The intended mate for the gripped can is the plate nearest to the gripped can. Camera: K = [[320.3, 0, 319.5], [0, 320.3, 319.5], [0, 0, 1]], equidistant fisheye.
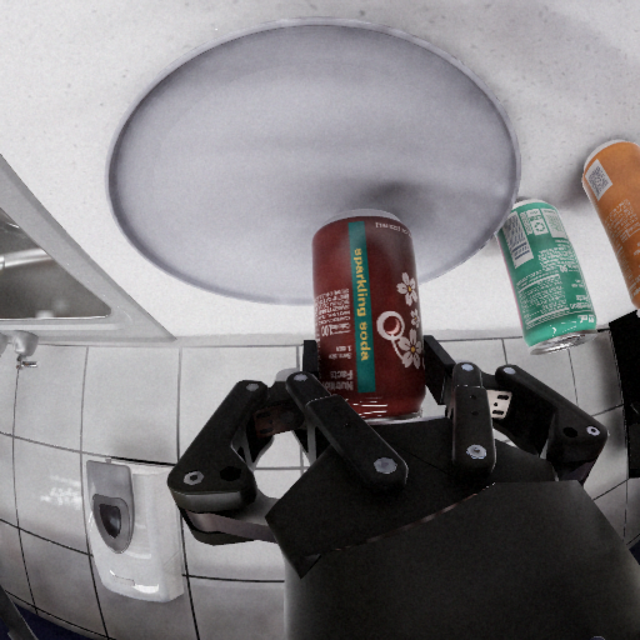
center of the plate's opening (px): [315, 228]
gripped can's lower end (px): [360, 227]
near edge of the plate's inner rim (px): [275, 28]
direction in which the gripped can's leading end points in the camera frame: [-0.03, -0.99, 0.16]
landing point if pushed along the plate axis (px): [358, 210]
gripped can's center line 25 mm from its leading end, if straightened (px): [365, 264]
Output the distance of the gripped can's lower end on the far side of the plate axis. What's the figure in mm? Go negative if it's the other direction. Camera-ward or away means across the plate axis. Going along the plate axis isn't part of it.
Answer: -15
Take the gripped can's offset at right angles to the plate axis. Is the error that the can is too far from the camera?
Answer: No
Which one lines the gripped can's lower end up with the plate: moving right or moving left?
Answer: left
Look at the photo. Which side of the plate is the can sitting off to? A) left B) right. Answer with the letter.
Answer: B
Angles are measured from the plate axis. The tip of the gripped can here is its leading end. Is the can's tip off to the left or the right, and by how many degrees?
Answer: The right, 1.7°
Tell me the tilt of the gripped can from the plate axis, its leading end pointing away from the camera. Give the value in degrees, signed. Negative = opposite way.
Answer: -10.1
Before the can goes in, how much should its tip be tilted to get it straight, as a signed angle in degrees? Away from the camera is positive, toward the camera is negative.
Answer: +10.1°
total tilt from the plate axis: 10.3°
